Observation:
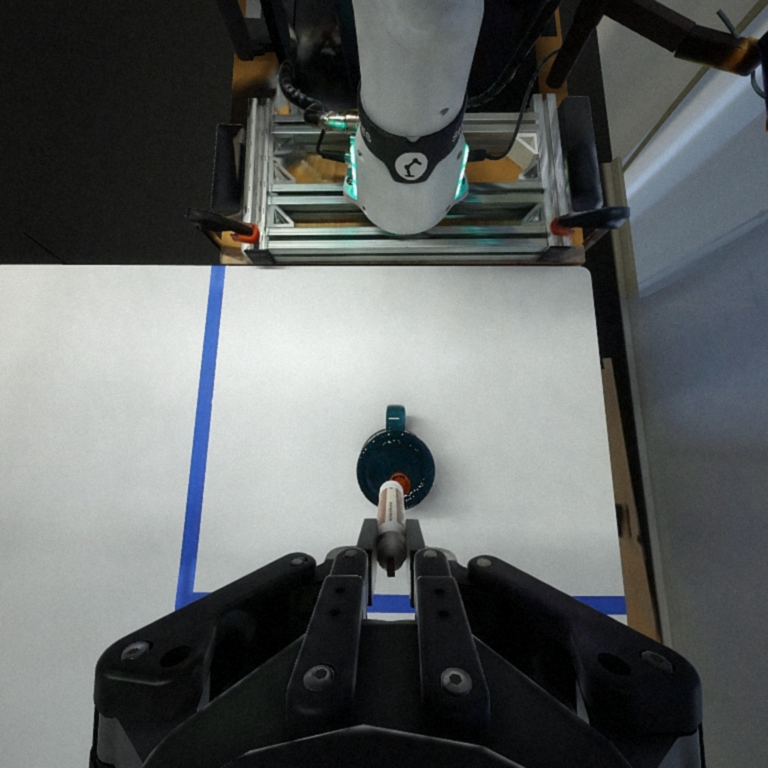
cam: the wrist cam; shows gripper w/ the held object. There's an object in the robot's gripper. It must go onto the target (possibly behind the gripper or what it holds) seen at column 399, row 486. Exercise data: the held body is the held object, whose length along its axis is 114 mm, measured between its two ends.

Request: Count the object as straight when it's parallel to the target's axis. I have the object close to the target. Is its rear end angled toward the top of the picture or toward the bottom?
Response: Bottom

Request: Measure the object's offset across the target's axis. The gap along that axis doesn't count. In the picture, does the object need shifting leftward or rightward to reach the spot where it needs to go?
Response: It needs shifting rightward.

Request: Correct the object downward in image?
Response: No
